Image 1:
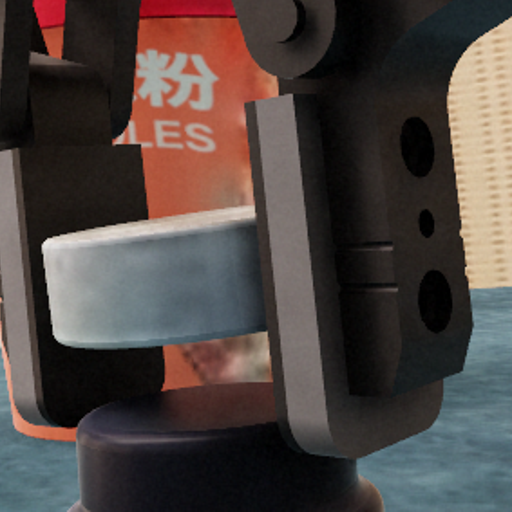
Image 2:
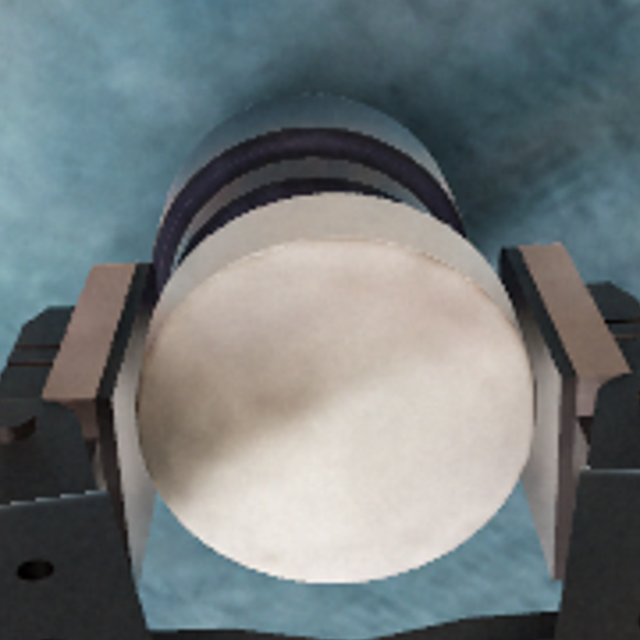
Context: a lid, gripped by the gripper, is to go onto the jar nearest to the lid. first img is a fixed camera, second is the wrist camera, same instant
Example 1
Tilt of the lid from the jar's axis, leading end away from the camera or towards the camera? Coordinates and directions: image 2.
towards

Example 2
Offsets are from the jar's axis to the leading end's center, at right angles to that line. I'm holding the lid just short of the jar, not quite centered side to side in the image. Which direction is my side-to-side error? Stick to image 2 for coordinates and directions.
Rightward.

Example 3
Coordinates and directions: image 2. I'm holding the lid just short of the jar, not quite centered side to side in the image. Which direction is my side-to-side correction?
Leftward.

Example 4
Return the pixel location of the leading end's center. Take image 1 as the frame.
(214, 315)

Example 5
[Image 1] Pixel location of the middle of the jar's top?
(212, 404)

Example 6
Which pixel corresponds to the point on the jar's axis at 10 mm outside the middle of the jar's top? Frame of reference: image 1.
(206, 324)

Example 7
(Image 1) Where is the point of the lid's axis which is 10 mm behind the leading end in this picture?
(203, 236)

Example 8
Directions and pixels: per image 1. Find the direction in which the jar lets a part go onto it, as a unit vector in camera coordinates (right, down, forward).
[0.08, 0.99, -0.09]

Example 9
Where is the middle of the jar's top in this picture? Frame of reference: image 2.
(315, 326)

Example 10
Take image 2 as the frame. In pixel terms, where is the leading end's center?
(333, 365)

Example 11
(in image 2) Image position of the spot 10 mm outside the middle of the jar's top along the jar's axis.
(318, 362)

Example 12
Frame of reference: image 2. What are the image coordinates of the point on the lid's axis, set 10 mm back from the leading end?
(336, 413)

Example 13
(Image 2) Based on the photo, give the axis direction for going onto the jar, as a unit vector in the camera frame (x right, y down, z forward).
[-0.04, -0.28, 0.96]

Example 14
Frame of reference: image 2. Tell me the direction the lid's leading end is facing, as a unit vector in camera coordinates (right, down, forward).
[-0.03, -0.34, 0.94]

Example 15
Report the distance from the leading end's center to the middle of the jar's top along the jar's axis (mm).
11.1 mm

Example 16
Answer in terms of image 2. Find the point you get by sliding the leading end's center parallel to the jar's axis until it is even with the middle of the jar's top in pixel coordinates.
(329, 325)

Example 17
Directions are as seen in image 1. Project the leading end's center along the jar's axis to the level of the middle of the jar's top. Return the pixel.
(221, 404)

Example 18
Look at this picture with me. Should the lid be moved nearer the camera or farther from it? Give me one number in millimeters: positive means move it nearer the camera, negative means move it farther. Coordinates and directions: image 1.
-1.0 mm

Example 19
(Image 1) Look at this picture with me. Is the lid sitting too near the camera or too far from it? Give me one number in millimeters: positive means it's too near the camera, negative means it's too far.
+1.0 mm
